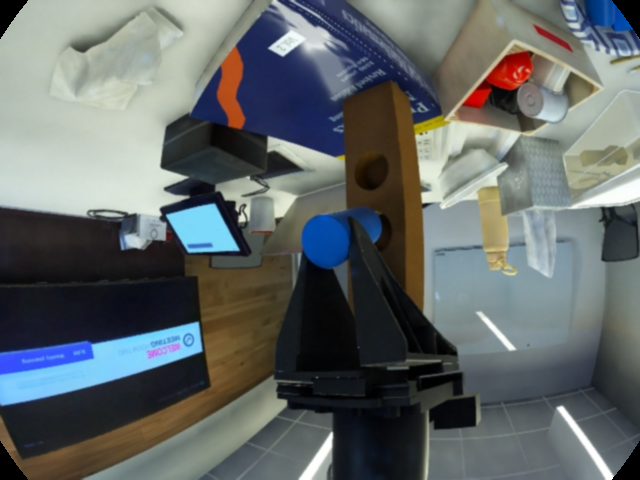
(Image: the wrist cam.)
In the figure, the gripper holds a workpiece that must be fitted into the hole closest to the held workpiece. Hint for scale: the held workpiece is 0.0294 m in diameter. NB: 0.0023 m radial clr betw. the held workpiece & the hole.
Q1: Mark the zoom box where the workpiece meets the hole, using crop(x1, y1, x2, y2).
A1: crop(280, 120, 450, 290)
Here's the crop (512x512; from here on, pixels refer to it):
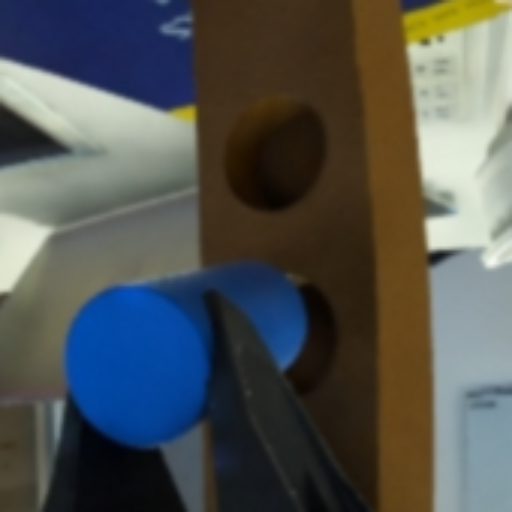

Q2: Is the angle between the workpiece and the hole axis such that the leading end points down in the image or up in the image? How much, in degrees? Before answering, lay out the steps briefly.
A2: Leading end at (249, 320)
50 mm back along its center line: (157, 358)
If it were straight, that would be at (103, 301)
The difference has a component of 49.1 px down in the image
At about 5.22 px/mm, that's 49.1 / 5.22 = 9.4 mm
Its rear end leans asin(9.4 / 50) = 11° that way, so its leading end points up in the image
Answer: up, 11°

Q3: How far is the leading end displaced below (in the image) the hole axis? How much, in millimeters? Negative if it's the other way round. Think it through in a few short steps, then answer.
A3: Leading end at (249, 320), hole at (280, 338)
Gap along the axis ≈ 20.3 mm
Pushed straight in, it lands at (292, 325)
Its miss has a component of 13.6 px up in the image
Scale that way ≈ 3.76 px/mm
Offset = 13.6 / 3.76 = 3.6 mm
Answer: -3.6

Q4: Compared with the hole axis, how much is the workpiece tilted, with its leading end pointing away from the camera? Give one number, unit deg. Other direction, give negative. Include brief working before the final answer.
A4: Leading end at (249, 320)
50 mm back along its center line: (157, 358)
If it were straight, that would be at (103, 301)
The difference has a component of 50.2 px toward the camera
At about 3.79 px/mm, that's 50.2 / 3.79 = 13.2 mm
Its rear end leans asin(13.2 / 50) = 15° that way, so its leading end points away from the camera
Answer: 15

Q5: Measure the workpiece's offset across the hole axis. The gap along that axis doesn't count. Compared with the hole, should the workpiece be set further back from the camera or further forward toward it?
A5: Further back

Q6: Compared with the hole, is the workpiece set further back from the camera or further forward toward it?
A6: Further forward

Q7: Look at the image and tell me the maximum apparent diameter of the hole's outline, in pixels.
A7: 127 px

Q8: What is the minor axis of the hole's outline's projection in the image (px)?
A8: 106 px

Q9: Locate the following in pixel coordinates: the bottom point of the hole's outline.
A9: (273, 401)

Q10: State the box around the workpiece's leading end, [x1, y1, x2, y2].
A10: [194, 260, 306, 379]

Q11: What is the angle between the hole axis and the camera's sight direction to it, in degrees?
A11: 33°

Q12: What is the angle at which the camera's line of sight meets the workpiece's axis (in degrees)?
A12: 22°

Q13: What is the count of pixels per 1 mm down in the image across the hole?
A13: 3.7

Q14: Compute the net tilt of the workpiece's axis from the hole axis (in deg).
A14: 19°
